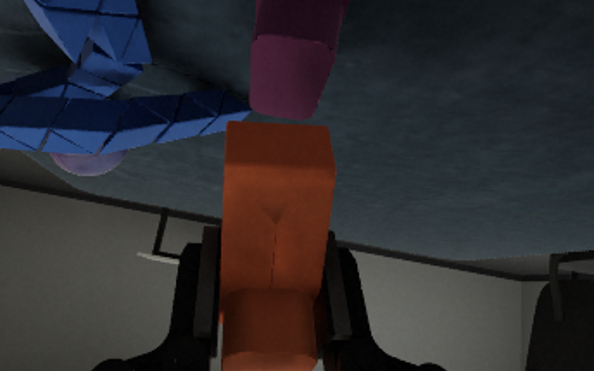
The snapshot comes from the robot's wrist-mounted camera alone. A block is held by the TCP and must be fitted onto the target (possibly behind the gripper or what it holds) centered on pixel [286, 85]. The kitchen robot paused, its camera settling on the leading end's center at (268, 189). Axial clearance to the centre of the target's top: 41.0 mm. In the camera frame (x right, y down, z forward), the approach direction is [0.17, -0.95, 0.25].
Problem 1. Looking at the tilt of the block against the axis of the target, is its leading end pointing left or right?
left

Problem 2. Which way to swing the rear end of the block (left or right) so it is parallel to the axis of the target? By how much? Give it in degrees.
9° left

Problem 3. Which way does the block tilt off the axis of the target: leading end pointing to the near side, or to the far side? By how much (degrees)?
26° to the far side

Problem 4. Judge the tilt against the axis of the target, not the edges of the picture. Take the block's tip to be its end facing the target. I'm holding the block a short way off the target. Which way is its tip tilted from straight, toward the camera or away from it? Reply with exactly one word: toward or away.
away

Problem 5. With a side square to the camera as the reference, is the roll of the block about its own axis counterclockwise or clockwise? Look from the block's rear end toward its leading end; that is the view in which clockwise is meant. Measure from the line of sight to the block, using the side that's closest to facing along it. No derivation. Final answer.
clockwise

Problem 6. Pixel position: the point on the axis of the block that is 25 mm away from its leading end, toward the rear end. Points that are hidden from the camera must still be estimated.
(269, 249)

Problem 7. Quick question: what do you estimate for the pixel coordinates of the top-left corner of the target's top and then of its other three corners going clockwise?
(249, 30), (342, 46), (311, 123), (248, 112)

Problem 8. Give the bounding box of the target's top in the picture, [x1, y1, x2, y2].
[248, 30, 342, 123]

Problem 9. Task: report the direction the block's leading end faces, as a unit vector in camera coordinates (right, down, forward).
[0.00, -0.76, 0.65]

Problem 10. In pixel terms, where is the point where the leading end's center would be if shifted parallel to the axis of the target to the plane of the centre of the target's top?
(285, 88)

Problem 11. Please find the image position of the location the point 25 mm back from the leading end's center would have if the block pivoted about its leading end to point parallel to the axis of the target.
(256, 259)

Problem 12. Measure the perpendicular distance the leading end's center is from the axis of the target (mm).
2.0
